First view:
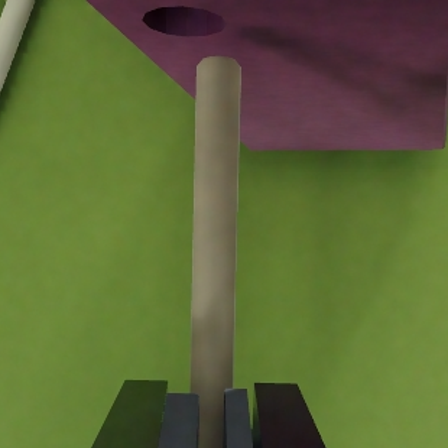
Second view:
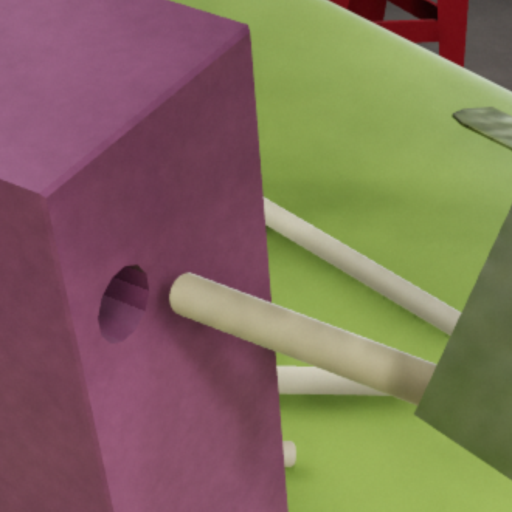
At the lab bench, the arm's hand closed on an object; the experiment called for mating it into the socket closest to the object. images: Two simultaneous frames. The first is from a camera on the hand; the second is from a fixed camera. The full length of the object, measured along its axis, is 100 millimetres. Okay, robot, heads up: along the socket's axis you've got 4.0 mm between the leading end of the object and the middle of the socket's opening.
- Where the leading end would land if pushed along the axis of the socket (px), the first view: (220,18)
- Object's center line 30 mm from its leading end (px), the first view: (211,379)
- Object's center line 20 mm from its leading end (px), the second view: (356,358)

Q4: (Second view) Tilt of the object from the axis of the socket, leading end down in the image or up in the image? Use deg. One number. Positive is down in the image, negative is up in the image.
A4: 0

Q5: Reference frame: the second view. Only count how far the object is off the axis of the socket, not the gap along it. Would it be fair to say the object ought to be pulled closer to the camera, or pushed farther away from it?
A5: pulled

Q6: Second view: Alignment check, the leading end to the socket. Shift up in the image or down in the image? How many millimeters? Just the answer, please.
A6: Down, 3.1 mm

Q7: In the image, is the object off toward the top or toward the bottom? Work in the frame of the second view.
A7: Top
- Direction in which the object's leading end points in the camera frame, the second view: [-0.88, -0.38, 0.30]
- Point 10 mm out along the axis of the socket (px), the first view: (180,128)
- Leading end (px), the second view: (179,291)

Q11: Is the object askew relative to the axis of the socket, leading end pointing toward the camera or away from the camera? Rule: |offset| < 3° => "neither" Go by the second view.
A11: neither
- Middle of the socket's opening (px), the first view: (184,22)
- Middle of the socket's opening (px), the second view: (124,304)
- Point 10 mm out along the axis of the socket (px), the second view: (208,337)
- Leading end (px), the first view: (219,61)
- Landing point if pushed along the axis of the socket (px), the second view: (146,278)
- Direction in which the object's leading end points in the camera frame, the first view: [0.02, -1.00, -0.06]

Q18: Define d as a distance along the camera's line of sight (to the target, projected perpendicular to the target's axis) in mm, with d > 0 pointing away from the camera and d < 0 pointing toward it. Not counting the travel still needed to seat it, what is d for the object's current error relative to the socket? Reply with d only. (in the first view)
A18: -1.7

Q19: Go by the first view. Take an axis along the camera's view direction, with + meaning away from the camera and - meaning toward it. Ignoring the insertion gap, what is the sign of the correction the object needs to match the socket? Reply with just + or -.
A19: +

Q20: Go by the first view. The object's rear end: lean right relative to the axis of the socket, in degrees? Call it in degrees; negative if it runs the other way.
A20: 1
